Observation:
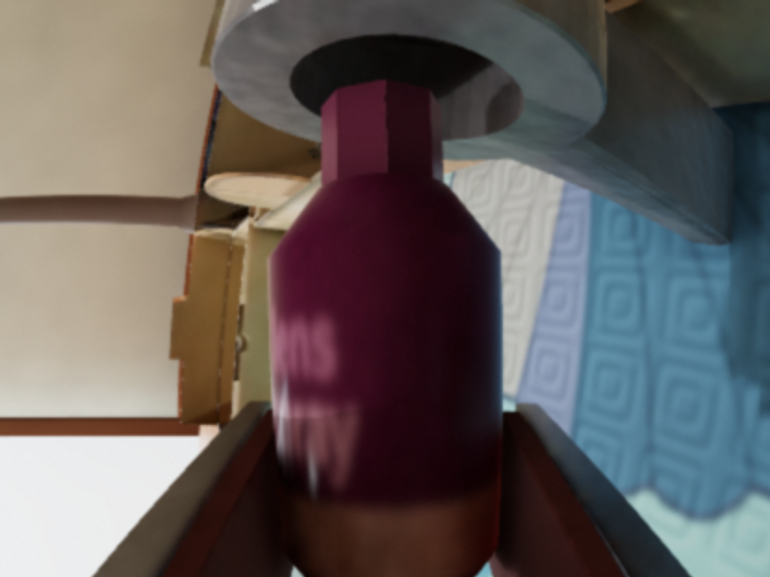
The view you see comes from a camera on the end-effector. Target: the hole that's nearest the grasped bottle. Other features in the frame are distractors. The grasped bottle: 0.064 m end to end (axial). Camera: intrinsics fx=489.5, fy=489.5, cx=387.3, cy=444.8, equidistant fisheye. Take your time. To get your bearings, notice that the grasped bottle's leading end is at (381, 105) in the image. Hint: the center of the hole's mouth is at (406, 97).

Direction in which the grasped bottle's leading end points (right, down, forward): [-0.02, -0.97, -0.25]
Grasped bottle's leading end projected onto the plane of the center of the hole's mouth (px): (383, 90)
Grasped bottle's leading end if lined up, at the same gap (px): (404, 112)

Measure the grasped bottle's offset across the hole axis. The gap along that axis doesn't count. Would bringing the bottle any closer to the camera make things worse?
Yes

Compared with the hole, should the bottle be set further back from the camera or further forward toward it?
Further back

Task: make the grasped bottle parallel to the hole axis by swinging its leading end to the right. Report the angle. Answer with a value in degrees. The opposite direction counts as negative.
7.7

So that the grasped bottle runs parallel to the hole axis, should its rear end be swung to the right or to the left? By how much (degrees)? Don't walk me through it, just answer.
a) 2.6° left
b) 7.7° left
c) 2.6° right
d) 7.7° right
b
